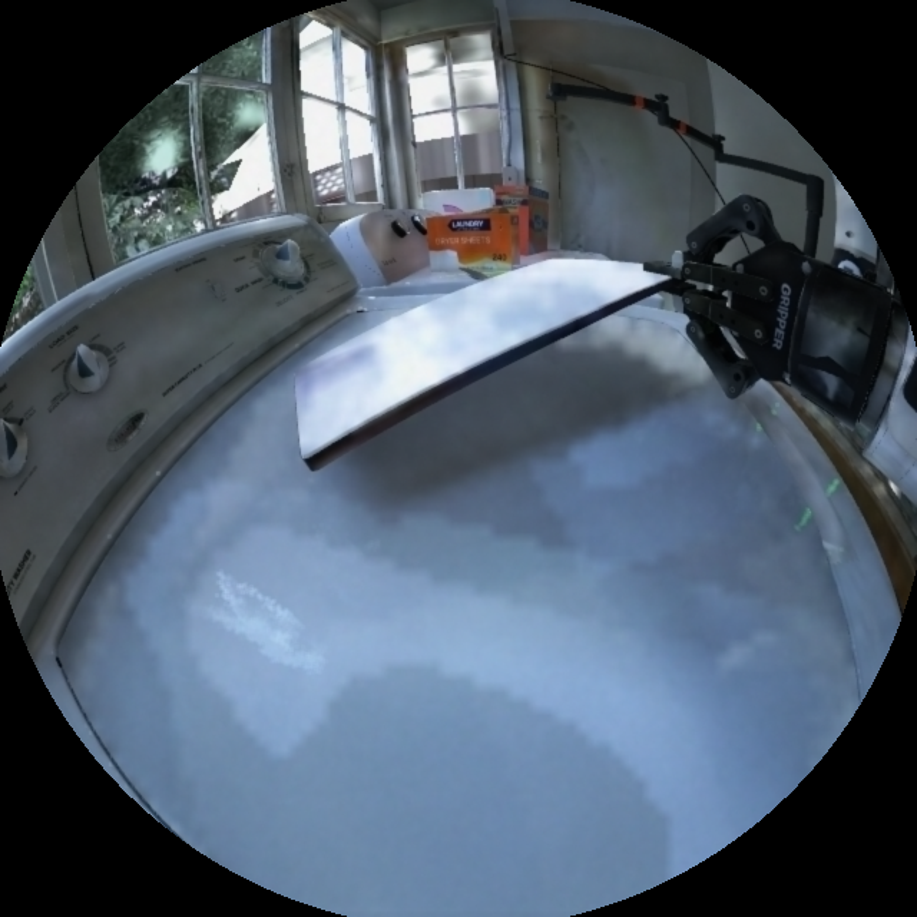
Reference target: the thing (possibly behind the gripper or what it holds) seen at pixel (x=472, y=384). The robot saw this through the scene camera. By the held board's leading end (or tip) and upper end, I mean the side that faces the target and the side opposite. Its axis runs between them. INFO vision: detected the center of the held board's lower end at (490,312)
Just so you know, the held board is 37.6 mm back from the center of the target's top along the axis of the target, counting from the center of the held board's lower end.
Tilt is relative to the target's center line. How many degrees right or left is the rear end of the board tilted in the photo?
13° left.

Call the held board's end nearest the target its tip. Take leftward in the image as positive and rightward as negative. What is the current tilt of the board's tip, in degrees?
-13°

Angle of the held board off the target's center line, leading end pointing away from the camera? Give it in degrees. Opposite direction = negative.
-1

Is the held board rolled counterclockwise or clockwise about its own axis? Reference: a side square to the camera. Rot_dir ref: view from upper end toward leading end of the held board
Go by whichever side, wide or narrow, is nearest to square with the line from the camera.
counterclockwise

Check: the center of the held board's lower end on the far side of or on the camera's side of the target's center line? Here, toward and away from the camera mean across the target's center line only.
far side

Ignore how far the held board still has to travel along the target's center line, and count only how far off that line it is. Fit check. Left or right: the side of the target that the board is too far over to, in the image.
Right

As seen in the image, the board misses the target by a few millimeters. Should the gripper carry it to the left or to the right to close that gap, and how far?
To the left, 14.1 mm
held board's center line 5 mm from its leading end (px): (488,305)
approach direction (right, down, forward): [0.08, 0.75, 0.66]
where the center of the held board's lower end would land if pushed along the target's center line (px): (492,361)
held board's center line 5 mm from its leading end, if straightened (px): (490,305)
